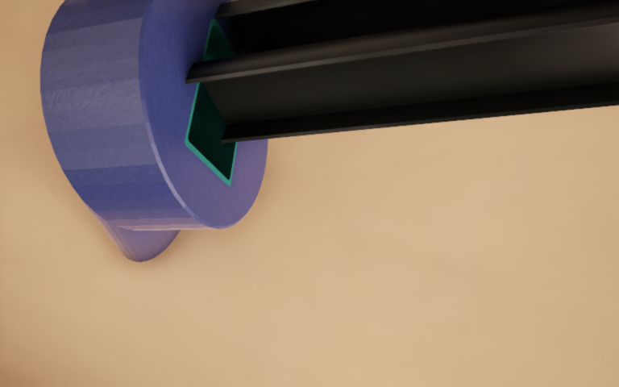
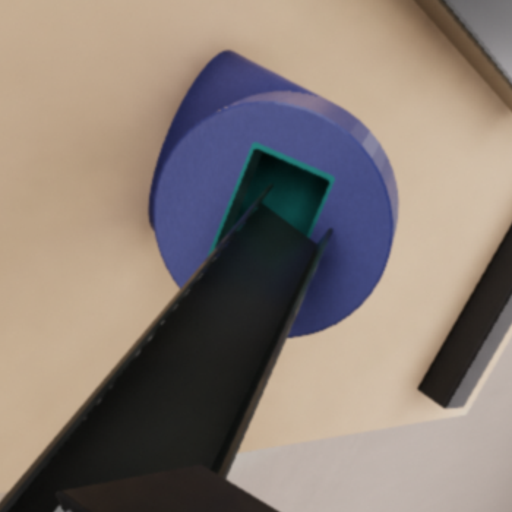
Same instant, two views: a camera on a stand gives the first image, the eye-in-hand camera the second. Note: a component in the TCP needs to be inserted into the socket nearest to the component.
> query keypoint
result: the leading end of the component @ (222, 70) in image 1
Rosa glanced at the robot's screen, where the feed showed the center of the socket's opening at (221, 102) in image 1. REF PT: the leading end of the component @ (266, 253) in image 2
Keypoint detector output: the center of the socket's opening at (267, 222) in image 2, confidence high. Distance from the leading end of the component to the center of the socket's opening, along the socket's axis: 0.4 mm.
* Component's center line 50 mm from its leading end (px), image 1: (392, 45)
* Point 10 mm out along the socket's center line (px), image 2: (261, 230)
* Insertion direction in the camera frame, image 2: [0.29, -0.16, 0.94]
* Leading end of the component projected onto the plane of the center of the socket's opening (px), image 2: (266, 253)
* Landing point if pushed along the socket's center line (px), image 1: (221, 70)
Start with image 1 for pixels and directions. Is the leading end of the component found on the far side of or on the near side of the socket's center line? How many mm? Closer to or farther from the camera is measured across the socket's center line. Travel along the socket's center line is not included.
Far side, 3.4 mm
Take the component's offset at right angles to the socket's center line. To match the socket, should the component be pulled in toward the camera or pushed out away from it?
Pulled in
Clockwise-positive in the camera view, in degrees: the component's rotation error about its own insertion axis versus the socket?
14°
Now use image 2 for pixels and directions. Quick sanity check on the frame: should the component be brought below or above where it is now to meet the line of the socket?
Above
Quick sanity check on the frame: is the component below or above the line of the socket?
Below
